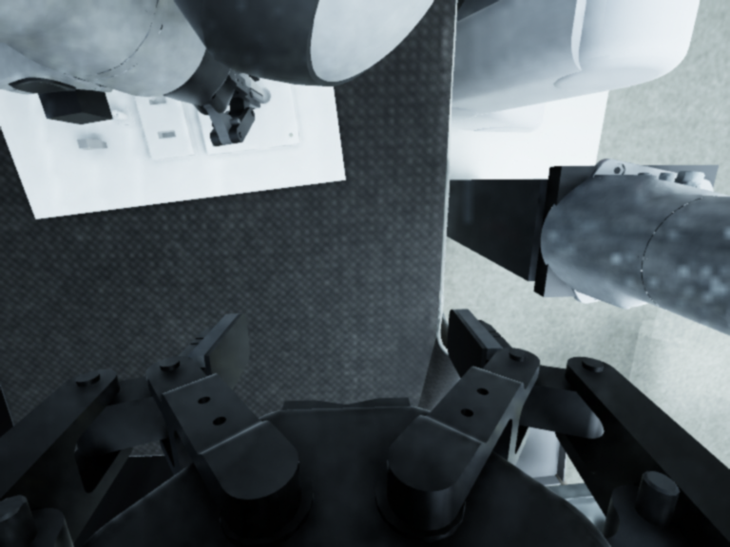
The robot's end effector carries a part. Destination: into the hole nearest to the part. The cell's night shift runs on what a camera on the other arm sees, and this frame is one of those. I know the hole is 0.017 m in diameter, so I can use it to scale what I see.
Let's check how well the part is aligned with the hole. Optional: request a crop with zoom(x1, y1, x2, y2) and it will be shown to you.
zoom(210, 40, 310, 140)
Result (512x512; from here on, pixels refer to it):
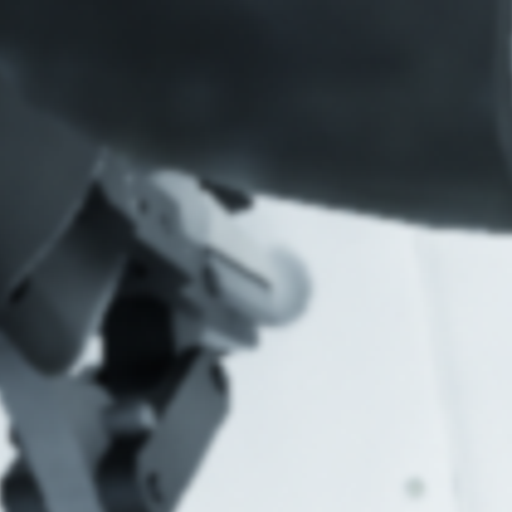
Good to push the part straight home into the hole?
Not yet. Shift the part 5.8 mm to the right. Then guide it straight in.
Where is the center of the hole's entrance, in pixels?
(271, 284)
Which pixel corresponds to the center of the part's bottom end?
(240, 280)
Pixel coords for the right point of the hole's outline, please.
(310, 284)
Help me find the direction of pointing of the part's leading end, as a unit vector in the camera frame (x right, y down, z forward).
[-0.04, -0.25, 0.97]
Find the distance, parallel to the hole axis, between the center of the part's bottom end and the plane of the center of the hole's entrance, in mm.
Can't tell exactly at this size: about 0 to 27 mm. A closer look would help.
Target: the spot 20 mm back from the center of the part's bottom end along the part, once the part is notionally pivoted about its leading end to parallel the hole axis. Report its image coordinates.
(216, 256)
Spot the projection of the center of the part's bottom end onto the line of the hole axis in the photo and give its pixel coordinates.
(267, 280)
